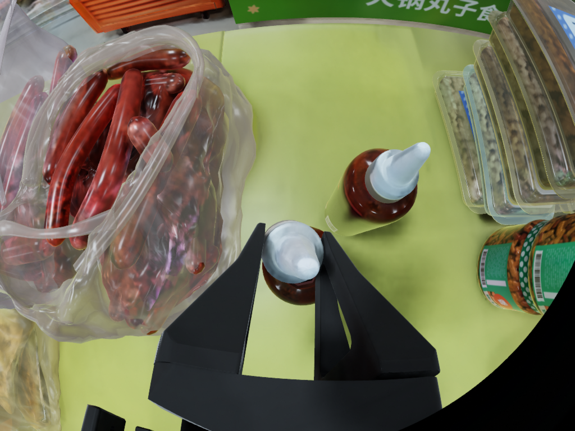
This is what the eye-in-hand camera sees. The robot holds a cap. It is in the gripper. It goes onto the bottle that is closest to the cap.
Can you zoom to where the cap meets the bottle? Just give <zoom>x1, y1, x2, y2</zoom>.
<zoom>220, 190, 340, 310</zoom>
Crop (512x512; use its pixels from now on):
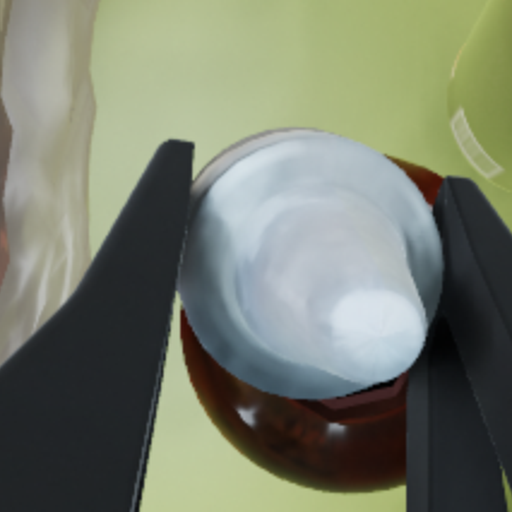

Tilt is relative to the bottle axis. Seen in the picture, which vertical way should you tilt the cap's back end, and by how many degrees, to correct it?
Up, 9°

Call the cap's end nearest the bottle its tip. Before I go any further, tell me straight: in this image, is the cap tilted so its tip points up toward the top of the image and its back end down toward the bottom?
Yes

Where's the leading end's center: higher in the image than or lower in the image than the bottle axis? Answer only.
Higher

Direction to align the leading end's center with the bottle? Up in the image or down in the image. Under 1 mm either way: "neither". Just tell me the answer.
Down

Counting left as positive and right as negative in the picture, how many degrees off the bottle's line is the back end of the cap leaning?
-9°

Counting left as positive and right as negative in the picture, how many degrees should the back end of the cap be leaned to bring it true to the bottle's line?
9°

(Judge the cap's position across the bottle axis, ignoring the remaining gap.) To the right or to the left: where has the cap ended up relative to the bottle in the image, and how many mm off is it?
To the left, 6 mm

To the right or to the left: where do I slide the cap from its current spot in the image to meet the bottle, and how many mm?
To the right, 6 mm

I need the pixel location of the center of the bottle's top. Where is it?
(348, 328)

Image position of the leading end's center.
(292, 248)

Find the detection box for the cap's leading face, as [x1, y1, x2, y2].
[171, 127, 412, 367]

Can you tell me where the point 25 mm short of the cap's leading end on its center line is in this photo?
(320, 277)

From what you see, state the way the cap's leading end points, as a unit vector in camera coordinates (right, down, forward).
[-0.10, 0.00, 0.99]

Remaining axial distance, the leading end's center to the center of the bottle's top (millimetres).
Hard to tell from nearly end-on: probably 0 to 10 mm. A look from the side would settle it.

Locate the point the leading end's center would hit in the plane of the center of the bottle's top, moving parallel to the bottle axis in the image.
(296, 251)

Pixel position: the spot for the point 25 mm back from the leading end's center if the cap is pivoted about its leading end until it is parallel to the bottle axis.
(276, 237)

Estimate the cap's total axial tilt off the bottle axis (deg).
13
